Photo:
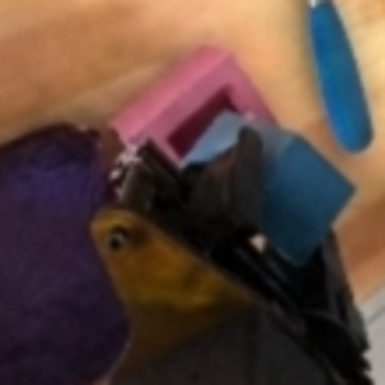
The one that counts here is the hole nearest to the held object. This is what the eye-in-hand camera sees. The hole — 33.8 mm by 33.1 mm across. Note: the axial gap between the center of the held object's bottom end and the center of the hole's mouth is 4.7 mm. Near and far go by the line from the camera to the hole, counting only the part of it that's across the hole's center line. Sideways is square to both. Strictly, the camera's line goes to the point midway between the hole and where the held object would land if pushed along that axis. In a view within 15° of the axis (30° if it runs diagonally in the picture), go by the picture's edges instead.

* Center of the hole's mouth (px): [219, 139]
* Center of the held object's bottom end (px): [226, 161]
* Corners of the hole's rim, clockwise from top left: [164, 138], [228, 81], [269, 141], [210, 197]
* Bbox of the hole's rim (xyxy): [164, 81, 269, 197]
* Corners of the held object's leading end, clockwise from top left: [223, 108], [274, 153], [228, 213], [174, 169]
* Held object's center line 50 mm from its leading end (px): [284, 193]
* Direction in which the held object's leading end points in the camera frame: [-0.40, -0.07, 0.91]
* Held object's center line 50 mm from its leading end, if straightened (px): [297, 204]
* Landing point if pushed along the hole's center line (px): [220, 157]
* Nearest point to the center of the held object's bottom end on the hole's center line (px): [225, 142]
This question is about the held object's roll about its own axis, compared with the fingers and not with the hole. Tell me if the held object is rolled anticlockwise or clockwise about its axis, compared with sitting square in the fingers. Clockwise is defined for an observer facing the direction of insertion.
Anticlockwise
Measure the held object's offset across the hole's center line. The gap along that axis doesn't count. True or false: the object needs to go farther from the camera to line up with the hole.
False
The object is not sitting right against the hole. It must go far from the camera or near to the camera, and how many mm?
Near to the camera, by 5 mm.
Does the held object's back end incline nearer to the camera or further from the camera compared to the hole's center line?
Nearer
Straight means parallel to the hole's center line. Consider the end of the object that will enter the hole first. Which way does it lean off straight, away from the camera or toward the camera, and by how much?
Away from the camera, 7°
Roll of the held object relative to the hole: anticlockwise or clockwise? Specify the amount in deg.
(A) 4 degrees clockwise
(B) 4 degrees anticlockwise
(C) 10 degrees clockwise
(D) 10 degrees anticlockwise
D
